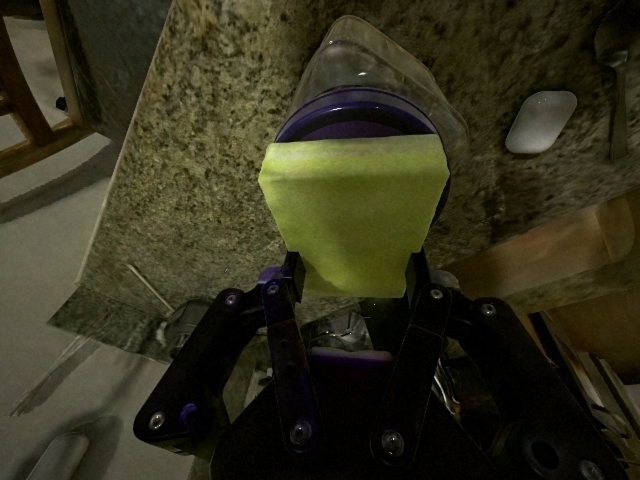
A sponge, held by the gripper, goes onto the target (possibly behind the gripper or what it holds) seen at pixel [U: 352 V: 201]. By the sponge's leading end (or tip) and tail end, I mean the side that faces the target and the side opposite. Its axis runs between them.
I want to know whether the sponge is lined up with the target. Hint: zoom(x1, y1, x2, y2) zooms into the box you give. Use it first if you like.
zoom(200, 50, 530, 380)
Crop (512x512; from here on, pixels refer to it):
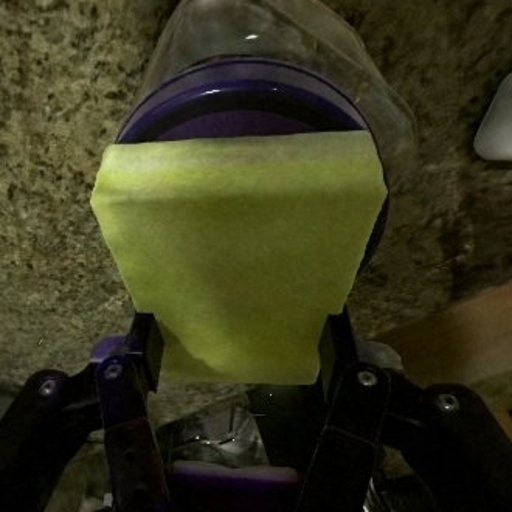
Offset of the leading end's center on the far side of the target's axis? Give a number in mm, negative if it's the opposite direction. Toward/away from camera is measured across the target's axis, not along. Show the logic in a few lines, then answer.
Leading end at [236, 271], target at [236, 235]
Gap along the axis ≈ 19.9 mm
Pushed straight on, it lands at [238, 238]
Its miss has a component of 2.8 px away from the camera
Scale that way ≈ 1.98 px/mm
Offset = 2.8 / 1.98 = 1.4 mm
So: 1.4
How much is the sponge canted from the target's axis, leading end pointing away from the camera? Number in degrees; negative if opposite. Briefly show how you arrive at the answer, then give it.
Leading end at [236, 271]
20 mm back along its center line: [235, 318]
If it were straight, that would be at [235, 311]
The difference has a component of 7.3 px away from the camera
At about 1.95 px/mm, that's 7.3 / 1.95 = 3.7 mm
Its tail end leans asin(3.7 / 20) = 11° that way, so its leading end points towards the camera
So: -11
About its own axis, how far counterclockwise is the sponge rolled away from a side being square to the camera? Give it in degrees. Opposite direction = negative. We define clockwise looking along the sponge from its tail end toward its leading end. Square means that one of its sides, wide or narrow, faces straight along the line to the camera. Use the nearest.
2
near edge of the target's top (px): [242, 86]
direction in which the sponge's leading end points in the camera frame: [0.08, -0.83, 0.55]
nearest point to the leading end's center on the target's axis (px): [235, 268]
